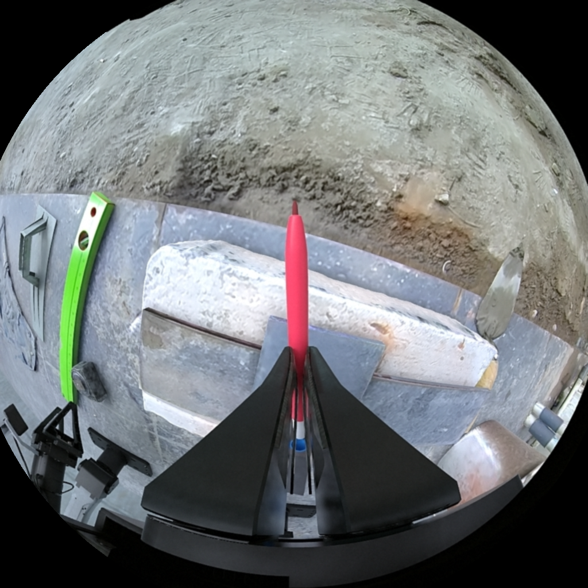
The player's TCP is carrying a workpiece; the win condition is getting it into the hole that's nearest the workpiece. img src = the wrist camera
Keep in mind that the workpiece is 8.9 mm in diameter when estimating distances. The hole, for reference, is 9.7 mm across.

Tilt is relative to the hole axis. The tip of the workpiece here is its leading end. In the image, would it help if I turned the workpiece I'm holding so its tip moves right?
No
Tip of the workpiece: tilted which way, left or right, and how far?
3° to the right
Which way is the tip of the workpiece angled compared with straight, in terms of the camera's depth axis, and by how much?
Away from the camera, 8°
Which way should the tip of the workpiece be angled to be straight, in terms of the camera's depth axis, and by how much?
Toward the camera, 8°
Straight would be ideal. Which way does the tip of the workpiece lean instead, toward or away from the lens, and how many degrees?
Away from the lens, 8°
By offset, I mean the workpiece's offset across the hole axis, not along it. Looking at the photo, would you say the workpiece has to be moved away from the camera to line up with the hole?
No
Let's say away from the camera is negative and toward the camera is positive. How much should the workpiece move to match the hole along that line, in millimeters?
+5.8 mm
